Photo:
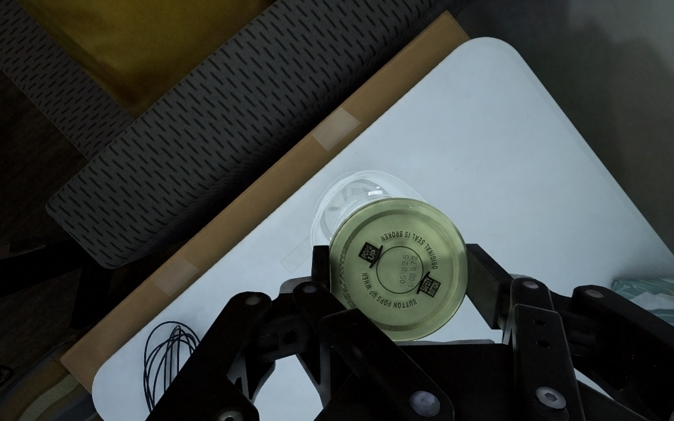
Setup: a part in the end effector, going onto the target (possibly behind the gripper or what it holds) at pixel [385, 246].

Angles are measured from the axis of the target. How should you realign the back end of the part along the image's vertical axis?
Tilt it down
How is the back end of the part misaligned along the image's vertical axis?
Tilted up
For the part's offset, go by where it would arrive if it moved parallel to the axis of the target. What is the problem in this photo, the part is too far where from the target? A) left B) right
A
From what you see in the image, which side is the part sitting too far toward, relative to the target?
The left
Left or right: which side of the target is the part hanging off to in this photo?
left
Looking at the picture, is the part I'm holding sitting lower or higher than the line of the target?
lower
